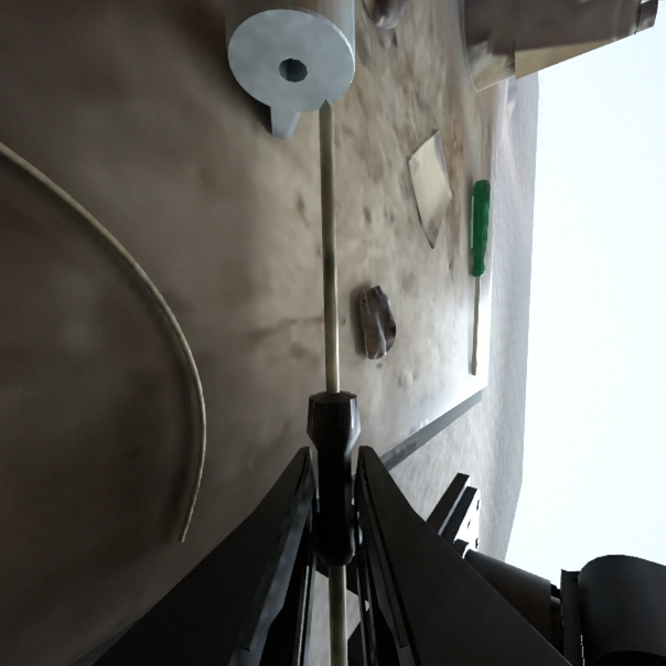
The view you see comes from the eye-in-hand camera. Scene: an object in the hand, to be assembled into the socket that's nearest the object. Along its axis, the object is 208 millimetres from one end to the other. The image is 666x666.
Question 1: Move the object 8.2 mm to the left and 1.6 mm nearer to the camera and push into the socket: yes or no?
Yes. It's already straight, so go ahead.
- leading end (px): [325, 98]
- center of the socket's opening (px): [293, 71]
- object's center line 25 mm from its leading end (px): [328, 198]
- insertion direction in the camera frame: [-0.02, -1.00, -0.09]
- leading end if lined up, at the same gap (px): [293, 92]
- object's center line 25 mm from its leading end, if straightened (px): [328, 198]
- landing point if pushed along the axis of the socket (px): [325, 77]
